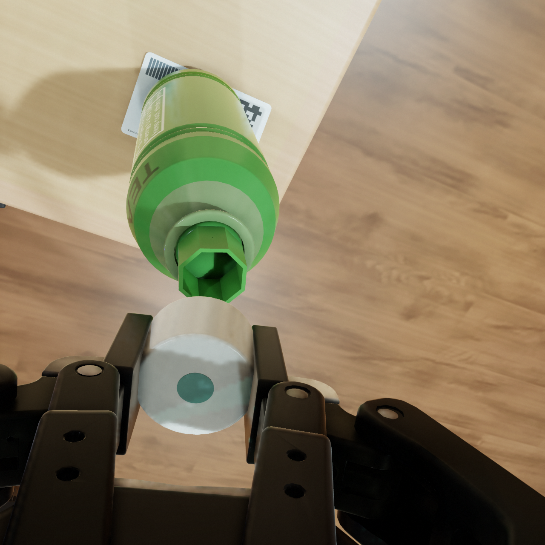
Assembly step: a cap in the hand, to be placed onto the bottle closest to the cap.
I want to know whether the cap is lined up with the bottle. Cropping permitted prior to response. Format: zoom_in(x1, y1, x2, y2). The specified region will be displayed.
zoom_in(70, 200, 360, 490)
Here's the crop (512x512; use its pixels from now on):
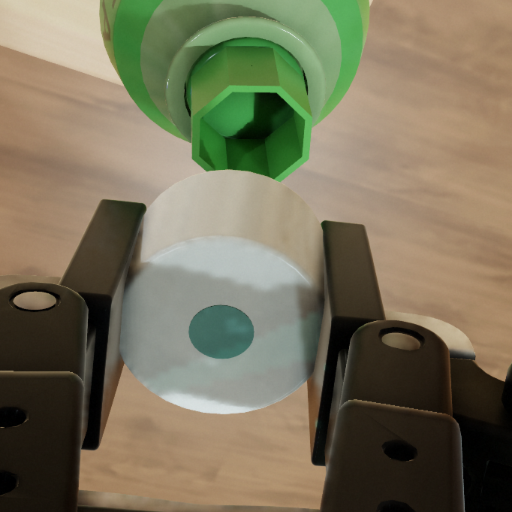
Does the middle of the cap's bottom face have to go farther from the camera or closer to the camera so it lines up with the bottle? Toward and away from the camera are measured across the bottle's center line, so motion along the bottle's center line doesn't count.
farther
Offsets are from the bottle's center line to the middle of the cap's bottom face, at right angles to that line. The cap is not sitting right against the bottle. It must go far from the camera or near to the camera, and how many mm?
Far from the camera, by 4.0 mm.
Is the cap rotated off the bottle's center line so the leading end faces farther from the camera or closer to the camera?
farther
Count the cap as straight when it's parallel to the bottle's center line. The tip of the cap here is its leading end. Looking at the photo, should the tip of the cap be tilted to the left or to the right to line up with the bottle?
To the left.
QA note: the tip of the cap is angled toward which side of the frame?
Right
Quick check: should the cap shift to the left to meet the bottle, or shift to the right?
It should shift to the right.
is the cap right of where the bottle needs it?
no
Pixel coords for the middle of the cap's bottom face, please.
(231, 252)
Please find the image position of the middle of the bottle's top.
(252, 138)
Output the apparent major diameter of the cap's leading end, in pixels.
192 px
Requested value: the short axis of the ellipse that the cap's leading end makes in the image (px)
162 px
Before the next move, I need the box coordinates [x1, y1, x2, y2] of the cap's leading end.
[134, 167, 327, 331]
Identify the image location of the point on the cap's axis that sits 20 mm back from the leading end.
(221, 329)
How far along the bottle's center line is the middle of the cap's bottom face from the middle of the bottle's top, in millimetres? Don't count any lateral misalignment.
41.0 mm
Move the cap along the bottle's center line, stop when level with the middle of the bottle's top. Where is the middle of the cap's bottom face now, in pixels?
(221, 123)
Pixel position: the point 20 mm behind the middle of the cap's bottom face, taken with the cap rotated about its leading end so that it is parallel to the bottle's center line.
(238, 338)
